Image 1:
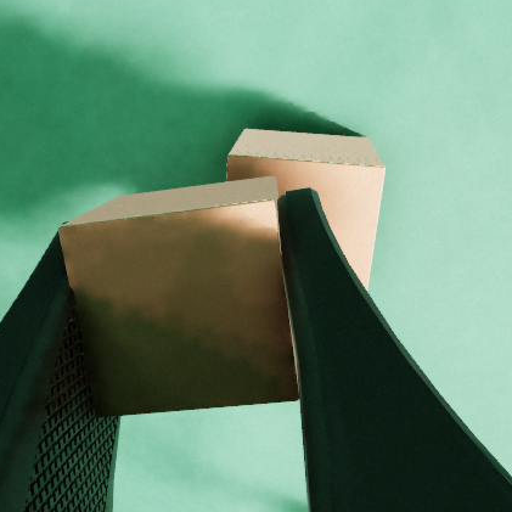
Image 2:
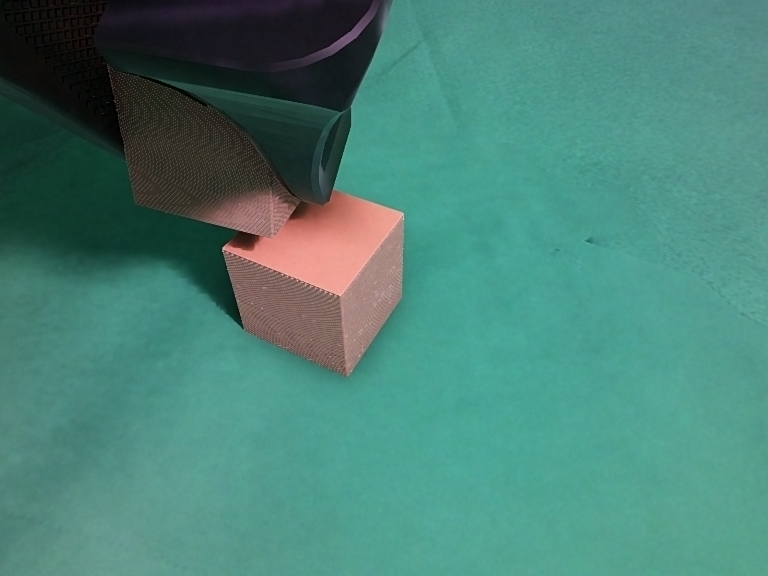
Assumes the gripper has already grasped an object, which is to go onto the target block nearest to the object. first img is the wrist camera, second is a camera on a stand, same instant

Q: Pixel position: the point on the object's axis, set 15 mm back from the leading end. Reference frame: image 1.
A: (195, 284)
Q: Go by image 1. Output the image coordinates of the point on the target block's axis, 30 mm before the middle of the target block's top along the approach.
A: (295, 301)
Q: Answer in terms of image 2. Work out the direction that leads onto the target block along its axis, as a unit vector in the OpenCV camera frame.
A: [0.00, 0.68, 0.74]
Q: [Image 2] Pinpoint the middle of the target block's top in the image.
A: (315, 229)
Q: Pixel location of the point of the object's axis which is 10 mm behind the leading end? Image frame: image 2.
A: (232, 145)
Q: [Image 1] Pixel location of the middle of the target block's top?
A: (298, 231)
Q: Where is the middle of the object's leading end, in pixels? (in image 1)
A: (206, 260)
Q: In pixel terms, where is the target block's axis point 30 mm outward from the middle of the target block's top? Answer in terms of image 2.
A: (301, 111)
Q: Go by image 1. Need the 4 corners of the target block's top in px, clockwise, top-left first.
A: (226, 153), (387, 166), (366, 305), (220, 289)
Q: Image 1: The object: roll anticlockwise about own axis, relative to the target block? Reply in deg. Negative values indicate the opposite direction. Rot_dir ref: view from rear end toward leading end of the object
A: 12
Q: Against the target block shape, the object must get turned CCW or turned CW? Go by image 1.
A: CW
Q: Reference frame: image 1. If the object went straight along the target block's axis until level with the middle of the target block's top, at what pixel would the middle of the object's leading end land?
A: (214, 243)
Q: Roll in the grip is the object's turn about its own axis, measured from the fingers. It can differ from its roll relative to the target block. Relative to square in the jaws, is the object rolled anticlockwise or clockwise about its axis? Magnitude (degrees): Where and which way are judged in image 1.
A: 1° clockwise
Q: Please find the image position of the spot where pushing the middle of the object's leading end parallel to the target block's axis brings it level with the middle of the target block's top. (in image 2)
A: (242, 218)
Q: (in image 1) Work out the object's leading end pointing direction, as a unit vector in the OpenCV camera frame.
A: [0.09, -0.19, 0.98]
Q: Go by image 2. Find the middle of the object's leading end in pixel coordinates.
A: (235, 187)
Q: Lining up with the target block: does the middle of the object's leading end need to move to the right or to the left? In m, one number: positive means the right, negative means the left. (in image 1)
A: 0.0162
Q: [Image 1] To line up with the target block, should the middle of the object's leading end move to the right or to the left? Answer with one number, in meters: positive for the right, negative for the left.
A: 0.0162
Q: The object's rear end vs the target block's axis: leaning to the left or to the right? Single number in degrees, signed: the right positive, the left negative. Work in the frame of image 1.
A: 1
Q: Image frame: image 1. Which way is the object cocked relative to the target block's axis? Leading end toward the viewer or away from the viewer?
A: Away
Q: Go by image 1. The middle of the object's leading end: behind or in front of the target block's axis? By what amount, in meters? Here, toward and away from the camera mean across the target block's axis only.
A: 0.0071 m behind
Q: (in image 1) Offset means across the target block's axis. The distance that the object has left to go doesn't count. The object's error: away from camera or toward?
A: Away from the camera.
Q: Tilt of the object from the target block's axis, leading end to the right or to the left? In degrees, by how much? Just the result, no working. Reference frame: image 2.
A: 7° left
